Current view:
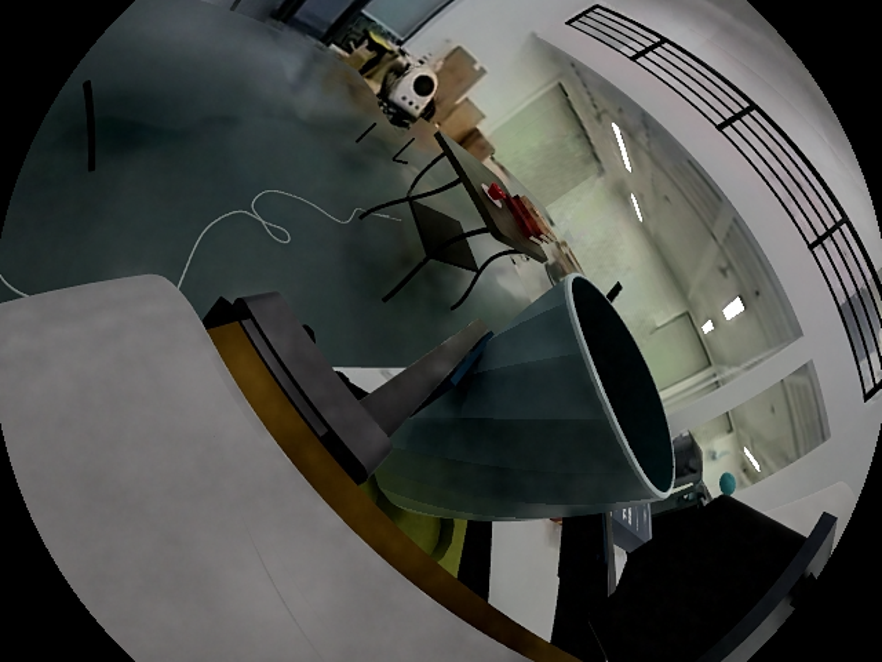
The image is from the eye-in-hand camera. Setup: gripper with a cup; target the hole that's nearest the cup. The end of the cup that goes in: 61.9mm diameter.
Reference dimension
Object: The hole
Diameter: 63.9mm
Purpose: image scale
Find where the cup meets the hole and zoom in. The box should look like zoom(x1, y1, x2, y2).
zoom(210, 112, 760, 662)
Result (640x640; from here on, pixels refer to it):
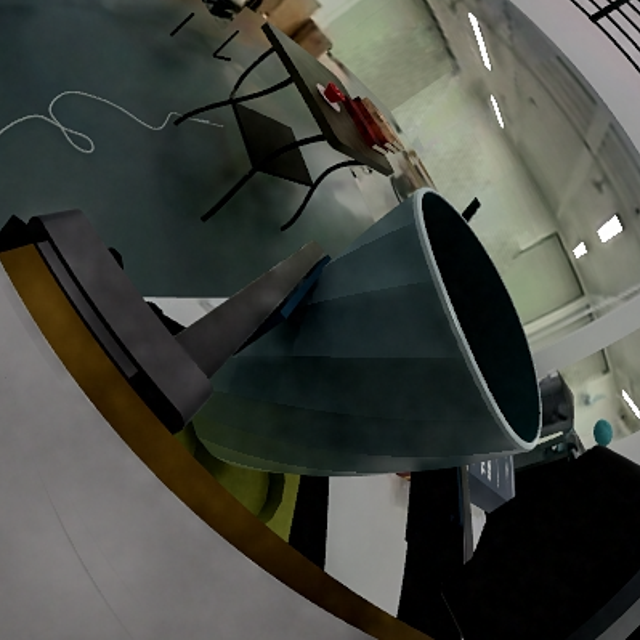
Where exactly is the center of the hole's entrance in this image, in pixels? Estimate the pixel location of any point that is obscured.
(242, 475)
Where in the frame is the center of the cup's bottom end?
(241, 410)
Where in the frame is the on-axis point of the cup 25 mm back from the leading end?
(273, 400)
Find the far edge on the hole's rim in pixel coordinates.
(283, 465)
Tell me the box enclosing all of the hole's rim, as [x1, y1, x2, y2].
[190, 418, 284, 533]
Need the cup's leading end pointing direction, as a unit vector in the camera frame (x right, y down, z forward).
[-0.63, 0.48, 0.61]
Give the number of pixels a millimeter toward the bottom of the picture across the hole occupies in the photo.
1.8
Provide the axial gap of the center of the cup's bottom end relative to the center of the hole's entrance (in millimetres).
14
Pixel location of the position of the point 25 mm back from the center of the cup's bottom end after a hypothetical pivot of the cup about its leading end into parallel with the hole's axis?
(277, 400)
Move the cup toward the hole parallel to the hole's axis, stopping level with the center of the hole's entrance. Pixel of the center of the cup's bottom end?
(223, 414)
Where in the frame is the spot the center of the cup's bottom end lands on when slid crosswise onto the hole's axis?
(260, 474)
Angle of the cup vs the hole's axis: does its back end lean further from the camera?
no
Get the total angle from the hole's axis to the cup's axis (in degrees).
6.0
